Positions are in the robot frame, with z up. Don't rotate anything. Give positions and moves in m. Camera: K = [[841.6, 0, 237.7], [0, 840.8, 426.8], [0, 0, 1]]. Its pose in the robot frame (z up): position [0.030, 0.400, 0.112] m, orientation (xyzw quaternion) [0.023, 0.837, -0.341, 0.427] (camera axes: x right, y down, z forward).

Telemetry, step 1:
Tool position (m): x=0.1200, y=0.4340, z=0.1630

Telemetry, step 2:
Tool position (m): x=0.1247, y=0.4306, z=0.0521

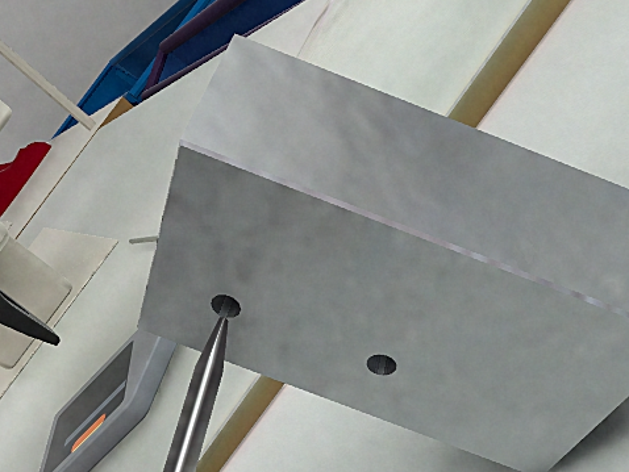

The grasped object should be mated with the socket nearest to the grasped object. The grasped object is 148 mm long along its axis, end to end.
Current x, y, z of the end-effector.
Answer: x=0.1247, y=0.4306, z=0.0521

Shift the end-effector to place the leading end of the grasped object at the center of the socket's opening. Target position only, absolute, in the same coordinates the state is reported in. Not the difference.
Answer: x=0.1246, y=0.4275, z=0.0527
